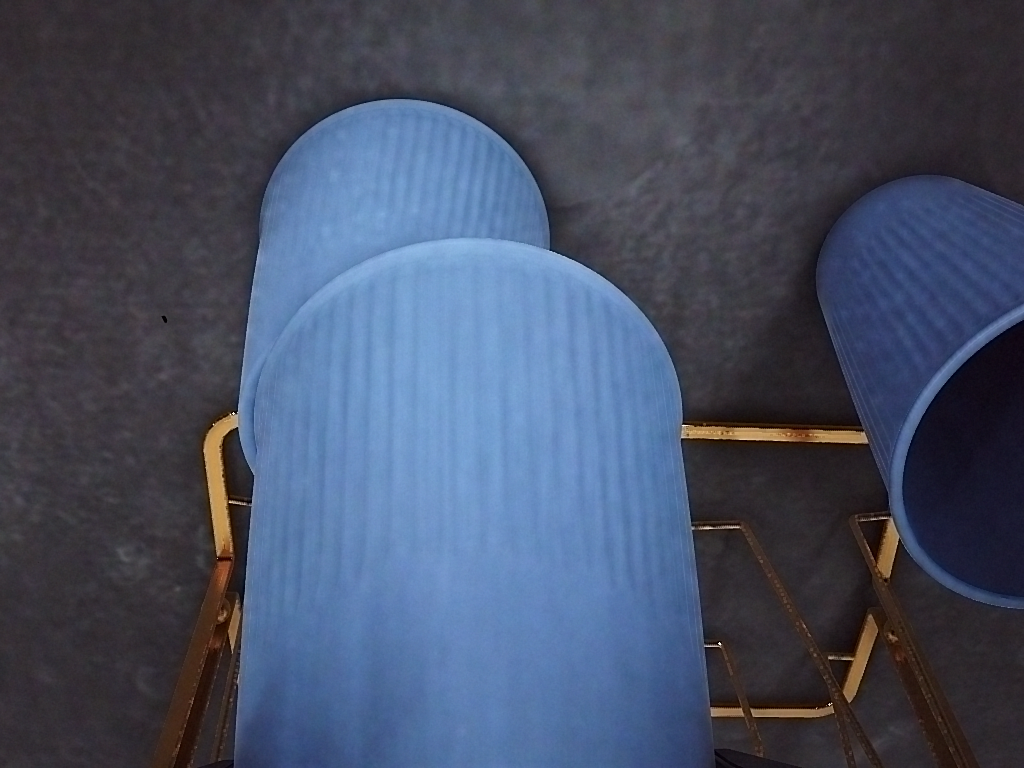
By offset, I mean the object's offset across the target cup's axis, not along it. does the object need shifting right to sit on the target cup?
no
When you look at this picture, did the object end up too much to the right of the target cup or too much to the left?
right
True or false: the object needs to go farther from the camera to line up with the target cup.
True
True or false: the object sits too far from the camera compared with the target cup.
False
